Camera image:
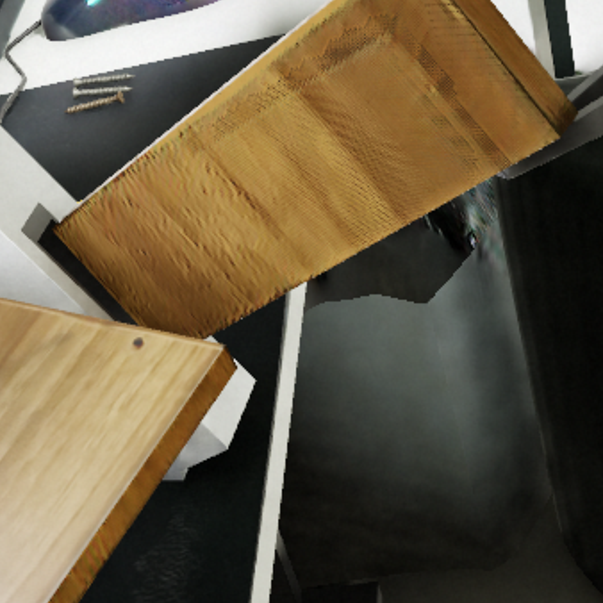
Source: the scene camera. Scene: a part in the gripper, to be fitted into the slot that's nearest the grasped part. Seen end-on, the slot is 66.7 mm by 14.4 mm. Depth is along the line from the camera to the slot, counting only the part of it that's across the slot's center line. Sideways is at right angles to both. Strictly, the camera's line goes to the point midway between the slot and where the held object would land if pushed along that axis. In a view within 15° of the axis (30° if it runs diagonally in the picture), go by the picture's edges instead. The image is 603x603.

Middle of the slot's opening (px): (108, 292)
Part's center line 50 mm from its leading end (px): (189, 238)
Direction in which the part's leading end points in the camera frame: [-0.56, 0.25, 0.79]
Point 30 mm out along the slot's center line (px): (161, 259)
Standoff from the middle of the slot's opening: 5.1 mm
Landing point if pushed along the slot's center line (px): (112, 290)
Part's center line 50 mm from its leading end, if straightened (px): (212, 229)
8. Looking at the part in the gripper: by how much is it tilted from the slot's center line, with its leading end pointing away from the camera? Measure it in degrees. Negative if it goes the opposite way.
+14
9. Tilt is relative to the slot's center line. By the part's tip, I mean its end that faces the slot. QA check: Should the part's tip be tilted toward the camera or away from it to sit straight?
The tip should be tilted 14° toward the camera.
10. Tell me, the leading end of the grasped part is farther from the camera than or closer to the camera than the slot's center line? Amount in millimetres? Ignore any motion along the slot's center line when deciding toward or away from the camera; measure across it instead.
Farther, 2.4 mm
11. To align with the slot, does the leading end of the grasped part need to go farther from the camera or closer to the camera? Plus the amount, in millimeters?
Closer, 2.4 mm
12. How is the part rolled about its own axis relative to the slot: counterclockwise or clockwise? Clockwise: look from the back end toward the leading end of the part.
Clockwise
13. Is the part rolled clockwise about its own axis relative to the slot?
Yes
